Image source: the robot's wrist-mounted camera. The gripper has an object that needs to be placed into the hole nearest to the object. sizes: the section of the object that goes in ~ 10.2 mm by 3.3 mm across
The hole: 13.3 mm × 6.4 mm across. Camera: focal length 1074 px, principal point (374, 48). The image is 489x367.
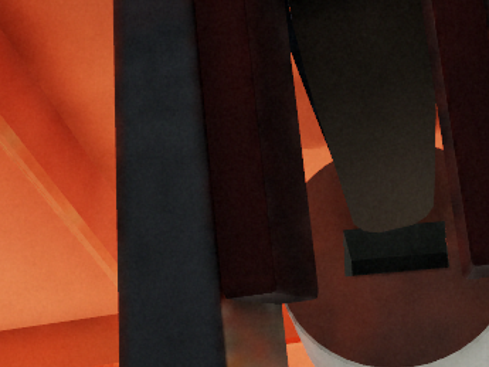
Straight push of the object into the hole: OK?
No. Turn the object 9 deg clockwise, as seen from its rear end. Then push it straight in.

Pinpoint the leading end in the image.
(393, 216)

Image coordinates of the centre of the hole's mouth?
(395, 248)

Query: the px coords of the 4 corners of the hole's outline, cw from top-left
(342, 229), (444, 220), (449, 267), (345, 276)

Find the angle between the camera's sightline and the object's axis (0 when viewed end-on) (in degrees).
25 deg

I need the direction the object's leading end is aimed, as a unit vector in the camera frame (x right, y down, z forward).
[0.09, 0.55, 0.83]

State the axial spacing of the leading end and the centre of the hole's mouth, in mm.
9.8 mm

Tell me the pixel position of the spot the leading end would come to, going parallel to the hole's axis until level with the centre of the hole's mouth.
(398, 248)

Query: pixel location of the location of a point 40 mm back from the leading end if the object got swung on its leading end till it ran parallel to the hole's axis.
(360, 33)
